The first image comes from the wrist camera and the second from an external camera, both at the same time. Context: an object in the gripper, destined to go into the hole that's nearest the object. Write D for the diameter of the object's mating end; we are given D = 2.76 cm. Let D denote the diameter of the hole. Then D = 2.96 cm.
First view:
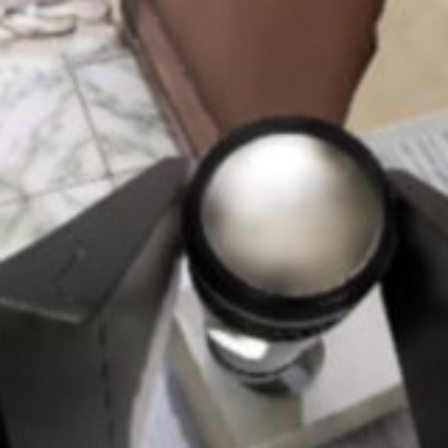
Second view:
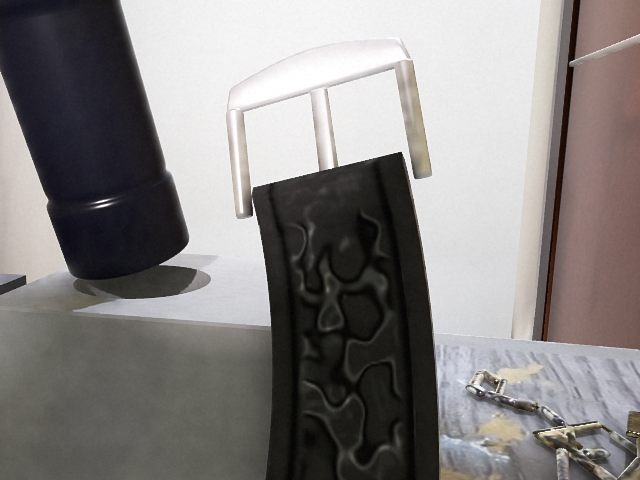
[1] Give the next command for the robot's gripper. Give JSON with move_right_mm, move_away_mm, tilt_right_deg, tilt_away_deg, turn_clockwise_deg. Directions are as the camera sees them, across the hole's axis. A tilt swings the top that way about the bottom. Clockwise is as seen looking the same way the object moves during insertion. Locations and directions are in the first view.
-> {"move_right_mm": 6.8, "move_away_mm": -0.1, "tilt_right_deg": -1, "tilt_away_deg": 16, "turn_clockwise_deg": 0}
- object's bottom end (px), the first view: (254, 336)
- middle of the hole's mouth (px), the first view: (275, 350)
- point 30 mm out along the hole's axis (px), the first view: (292, 302)
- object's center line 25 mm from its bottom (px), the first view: (259, 319)
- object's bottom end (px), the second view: (131, 254)
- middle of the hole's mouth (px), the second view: (144, 280)
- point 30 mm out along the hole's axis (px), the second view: (140, 144)
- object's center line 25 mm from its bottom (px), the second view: (97, 149)
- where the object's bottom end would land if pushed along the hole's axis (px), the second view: (131, 274)
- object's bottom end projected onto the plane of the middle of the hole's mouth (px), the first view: (252, 342)

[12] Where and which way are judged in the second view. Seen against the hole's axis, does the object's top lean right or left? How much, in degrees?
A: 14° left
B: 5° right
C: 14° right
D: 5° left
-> A
